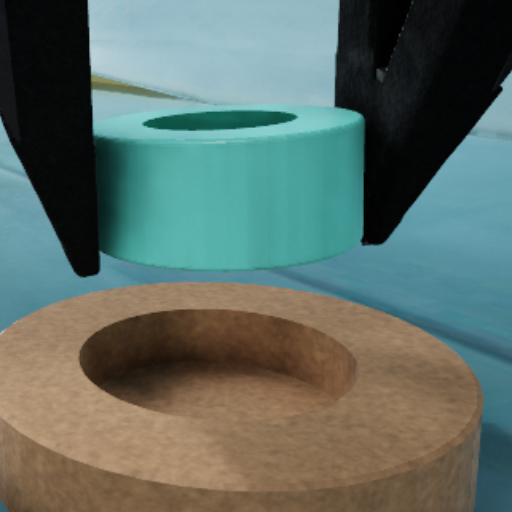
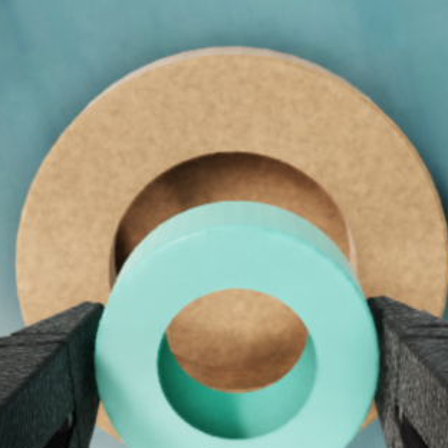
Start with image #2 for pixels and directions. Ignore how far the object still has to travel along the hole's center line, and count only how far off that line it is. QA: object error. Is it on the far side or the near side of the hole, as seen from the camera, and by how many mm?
Far side, 2 mm
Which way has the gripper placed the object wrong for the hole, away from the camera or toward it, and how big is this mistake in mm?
Away from the camera, 2 mm.
